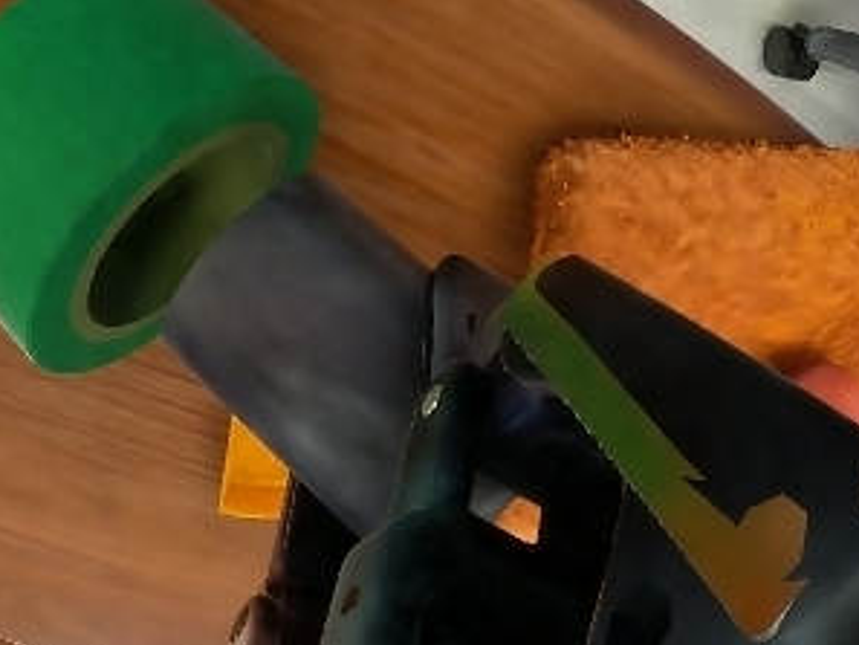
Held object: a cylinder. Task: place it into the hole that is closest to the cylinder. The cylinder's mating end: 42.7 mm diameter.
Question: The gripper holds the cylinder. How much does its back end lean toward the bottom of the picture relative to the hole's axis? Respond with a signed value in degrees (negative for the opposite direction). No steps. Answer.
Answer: -1
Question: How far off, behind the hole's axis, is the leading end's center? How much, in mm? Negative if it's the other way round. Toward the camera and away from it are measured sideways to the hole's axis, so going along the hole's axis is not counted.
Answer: -3
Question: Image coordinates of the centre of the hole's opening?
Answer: [183, 236]
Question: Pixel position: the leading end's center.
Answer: [247, 263]
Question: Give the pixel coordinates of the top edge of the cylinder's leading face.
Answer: [328, 180]
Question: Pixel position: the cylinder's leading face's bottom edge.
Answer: [168, 348]
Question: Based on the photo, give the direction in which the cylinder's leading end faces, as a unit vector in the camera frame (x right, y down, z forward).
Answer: [-0.73, -0.68, 0.08]
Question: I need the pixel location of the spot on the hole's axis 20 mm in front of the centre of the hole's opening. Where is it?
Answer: [255, 307]
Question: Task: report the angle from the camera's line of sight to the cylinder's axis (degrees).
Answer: 72°
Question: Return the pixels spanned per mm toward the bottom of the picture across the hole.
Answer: 5.3
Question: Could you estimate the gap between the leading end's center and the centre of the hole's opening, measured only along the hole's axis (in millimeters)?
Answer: 14 mm
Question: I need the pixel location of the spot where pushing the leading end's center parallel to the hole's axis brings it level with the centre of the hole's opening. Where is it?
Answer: [197, 214]
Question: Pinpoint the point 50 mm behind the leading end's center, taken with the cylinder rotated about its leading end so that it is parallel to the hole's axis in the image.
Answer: [446, 456]
